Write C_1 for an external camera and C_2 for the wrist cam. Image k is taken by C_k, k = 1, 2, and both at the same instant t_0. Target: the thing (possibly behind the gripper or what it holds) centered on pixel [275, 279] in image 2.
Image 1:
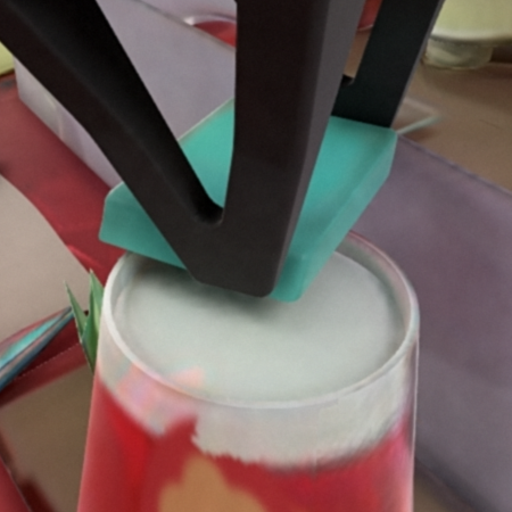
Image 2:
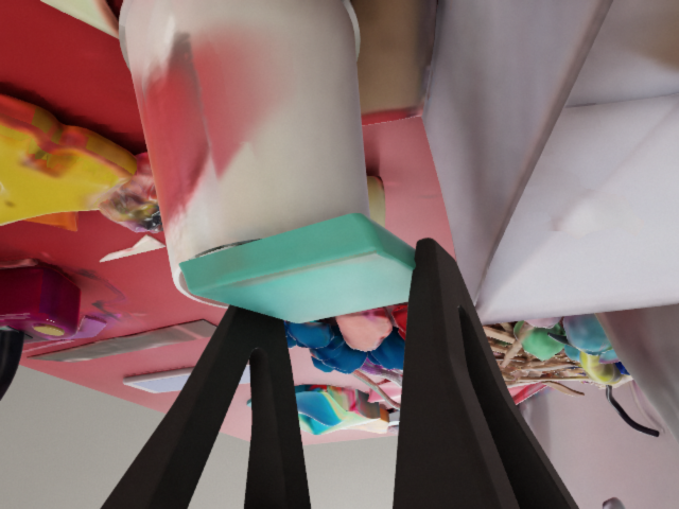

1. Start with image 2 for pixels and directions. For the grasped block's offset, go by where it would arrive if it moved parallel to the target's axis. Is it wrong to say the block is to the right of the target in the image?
No
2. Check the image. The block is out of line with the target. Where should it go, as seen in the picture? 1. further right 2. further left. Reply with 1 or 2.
2
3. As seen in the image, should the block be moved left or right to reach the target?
Left
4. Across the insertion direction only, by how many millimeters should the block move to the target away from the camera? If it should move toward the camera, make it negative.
+20 mm
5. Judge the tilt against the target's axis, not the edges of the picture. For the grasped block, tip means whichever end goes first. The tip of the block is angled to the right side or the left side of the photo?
It is angled to the right side.
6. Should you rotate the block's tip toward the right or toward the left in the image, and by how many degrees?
Toward the left, 2°
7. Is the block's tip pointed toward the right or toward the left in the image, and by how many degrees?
Toward the right, 2°
